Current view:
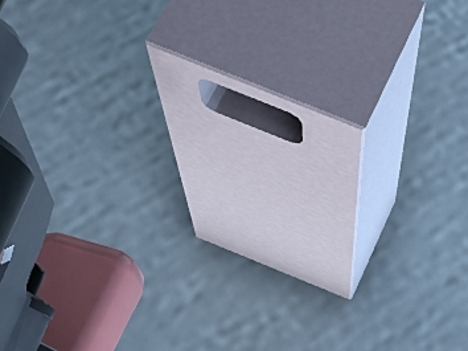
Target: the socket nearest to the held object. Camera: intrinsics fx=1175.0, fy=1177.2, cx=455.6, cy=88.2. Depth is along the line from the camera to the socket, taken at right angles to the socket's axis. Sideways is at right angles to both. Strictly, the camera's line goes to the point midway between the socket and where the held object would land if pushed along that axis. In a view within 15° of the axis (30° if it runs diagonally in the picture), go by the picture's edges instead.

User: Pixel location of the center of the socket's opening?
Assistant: (250, 112)
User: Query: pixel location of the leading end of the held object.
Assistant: (97, 250)
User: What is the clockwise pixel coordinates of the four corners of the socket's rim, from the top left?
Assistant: (196, 75), (302, 117), (302, 147), (202, 106)
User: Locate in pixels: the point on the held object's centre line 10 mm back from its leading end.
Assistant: (66, 308)
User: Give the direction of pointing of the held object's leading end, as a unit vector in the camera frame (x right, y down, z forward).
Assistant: [0.30, -0.79, 0.53]
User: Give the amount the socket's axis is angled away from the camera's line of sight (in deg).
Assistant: 68°
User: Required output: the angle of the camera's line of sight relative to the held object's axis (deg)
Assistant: 72°
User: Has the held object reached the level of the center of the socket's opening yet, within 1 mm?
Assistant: No
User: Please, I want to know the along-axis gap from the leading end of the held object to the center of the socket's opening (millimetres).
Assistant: 31.3 mm
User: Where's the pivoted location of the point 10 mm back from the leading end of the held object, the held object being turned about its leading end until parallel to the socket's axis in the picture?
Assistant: (64, 308)
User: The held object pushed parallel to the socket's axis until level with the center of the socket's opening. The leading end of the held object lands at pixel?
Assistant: (192, 84)
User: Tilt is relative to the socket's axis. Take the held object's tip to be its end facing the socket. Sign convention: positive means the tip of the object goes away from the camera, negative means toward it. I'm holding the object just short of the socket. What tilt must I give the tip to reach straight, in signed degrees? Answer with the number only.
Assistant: -5
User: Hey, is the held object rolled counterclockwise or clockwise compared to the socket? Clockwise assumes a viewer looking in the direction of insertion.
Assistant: Counterclockwise
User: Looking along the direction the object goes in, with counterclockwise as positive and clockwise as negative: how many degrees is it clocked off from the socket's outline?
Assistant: 9°
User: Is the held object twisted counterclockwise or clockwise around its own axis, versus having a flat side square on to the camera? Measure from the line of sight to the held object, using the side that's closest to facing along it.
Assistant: Counterclockwise
